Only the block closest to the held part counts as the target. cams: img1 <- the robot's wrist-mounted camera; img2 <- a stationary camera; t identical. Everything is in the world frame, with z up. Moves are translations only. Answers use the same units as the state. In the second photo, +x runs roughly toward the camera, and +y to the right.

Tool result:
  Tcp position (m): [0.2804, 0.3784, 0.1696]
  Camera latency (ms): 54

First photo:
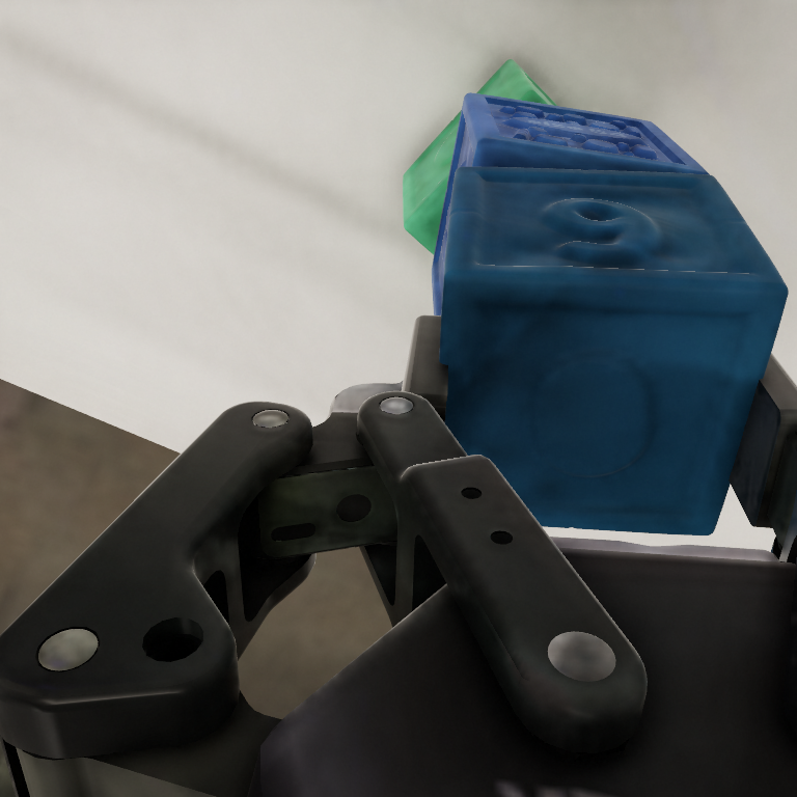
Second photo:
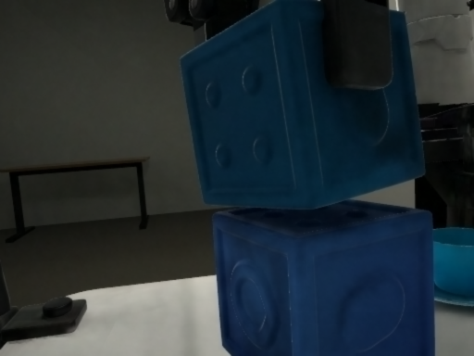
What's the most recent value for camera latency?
54 ms
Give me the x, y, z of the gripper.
[0.2804, 0.3784, 0.1696]
